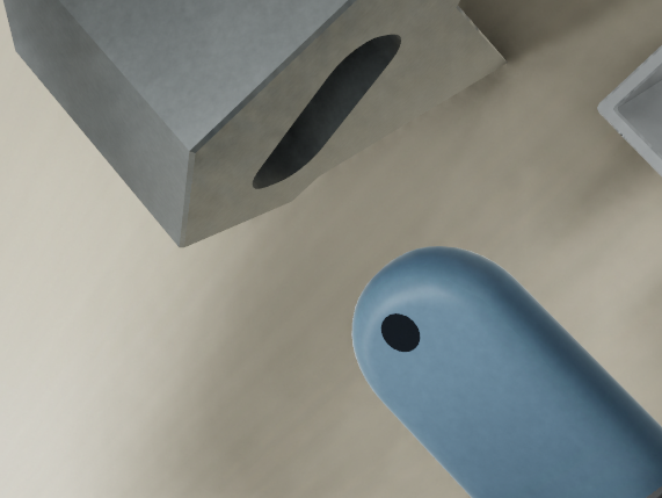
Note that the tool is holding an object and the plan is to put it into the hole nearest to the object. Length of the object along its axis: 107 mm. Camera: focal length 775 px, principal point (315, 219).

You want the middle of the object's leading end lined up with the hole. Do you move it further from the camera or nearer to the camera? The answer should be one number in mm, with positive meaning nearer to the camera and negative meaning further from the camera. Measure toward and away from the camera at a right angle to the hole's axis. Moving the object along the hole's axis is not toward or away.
-2.9

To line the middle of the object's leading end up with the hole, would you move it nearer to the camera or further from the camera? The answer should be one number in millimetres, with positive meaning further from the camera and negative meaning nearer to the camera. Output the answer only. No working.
2.9

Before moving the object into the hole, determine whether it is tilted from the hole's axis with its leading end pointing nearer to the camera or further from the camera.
Nearer

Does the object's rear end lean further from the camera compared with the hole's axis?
Yes

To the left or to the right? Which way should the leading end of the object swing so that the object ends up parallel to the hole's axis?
Right

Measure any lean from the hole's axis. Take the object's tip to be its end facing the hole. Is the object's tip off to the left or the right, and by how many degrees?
The left, 2°

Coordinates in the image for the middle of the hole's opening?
(325, 115)

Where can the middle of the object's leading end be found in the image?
(378, 271)

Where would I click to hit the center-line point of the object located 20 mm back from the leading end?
(467, 364)

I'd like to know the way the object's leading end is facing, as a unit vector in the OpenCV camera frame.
[-0.68, -0.72, 0.12]

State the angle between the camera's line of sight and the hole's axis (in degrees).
73

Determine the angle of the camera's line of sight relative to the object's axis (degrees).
89

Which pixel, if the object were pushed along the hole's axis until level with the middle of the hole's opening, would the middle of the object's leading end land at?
(274, 155)

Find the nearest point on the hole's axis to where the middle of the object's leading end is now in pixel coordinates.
(429, 228)

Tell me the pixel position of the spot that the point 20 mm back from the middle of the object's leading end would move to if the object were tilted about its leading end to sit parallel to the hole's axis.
(464, 367)
